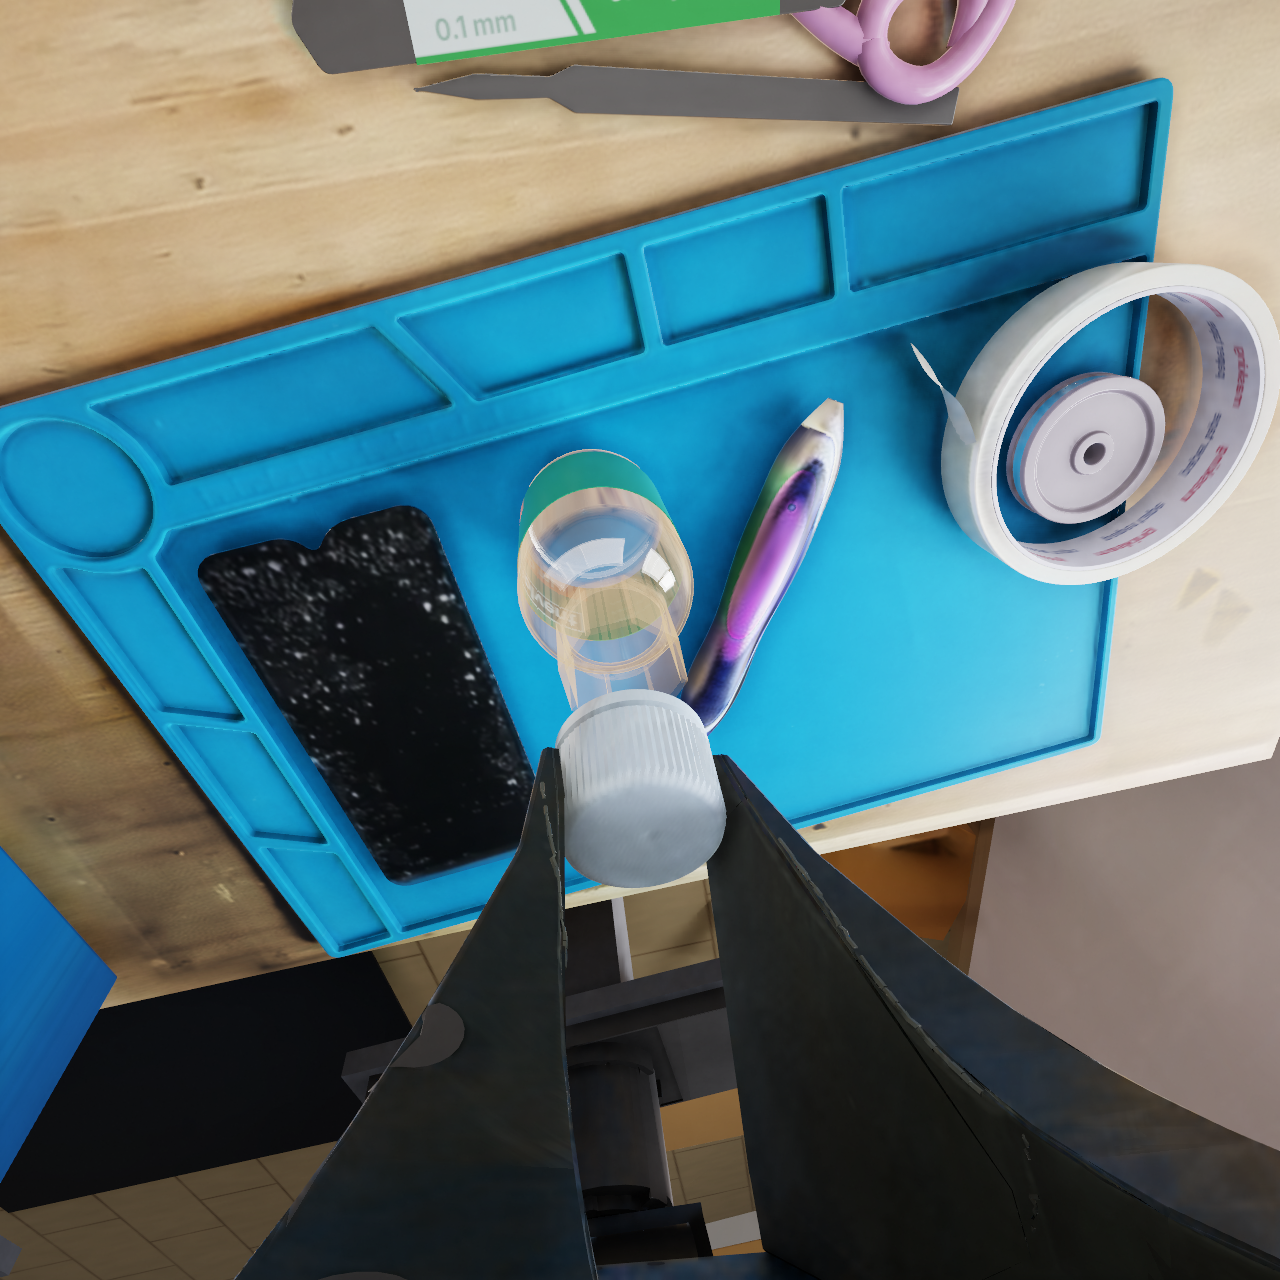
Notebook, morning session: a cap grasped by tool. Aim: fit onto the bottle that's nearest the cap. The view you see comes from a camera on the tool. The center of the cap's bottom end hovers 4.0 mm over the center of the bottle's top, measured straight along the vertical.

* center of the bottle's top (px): (624, 675)
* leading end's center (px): (631, 748)
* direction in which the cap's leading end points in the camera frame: [-0.11, -0.56, 0.82]
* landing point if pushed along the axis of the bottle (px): (628, 737)
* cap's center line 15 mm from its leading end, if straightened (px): (640, 797)

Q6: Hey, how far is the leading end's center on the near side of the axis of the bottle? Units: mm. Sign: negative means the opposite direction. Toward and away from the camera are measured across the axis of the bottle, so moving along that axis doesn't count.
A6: -15.5

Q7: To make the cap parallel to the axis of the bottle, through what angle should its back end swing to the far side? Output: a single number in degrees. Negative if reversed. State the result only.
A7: -5

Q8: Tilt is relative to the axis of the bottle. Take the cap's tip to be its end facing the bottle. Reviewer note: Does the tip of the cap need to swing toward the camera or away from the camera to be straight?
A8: The tip needs to swing 5° away from the camera.
